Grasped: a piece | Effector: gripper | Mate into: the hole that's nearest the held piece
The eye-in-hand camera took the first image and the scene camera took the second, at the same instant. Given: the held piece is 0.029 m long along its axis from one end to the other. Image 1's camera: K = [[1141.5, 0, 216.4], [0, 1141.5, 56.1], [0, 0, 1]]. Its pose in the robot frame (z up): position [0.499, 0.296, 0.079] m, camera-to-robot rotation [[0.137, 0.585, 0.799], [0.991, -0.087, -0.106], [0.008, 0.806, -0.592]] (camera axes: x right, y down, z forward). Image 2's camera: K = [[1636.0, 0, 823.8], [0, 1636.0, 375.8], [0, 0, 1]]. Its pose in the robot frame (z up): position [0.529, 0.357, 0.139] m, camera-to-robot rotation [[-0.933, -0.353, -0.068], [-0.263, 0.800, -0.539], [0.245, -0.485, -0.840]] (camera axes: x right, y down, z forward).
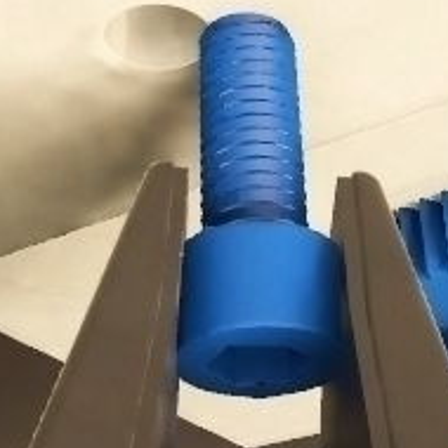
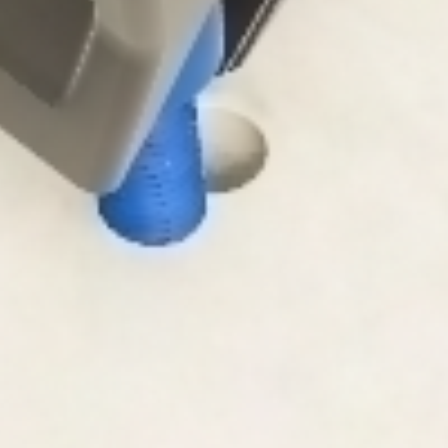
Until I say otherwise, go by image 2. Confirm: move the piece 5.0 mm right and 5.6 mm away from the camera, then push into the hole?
Yes. It's already straight, so go ahead.
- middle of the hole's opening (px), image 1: (158, 39)
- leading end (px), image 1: (247, 42)
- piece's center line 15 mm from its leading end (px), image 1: (253, 196)
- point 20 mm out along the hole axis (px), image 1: (152, 254)
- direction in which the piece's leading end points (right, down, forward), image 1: [-0.02, -0.79, 0.61]
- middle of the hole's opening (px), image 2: (210, 148)
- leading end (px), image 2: (153, 207)
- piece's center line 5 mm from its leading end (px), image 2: (147, 172)
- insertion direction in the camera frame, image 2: [-0.24, 0.49, 0.84]
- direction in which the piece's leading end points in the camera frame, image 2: [-0.26, 0.47, 0.84]
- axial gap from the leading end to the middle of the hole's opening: 0.3 mm
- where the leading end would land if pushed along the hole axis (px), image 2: (153, 209)
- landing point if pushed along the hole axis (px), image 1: (247, 39)

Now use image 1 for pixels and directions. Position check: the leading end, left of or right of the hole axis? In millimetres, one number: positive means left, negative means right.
-7.5

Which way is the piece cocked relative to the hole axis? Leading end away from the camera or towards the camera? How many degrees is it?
1° away

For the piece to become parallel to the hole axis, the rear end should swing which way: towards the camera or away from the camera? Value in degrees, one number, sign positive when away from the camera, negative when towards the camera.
1
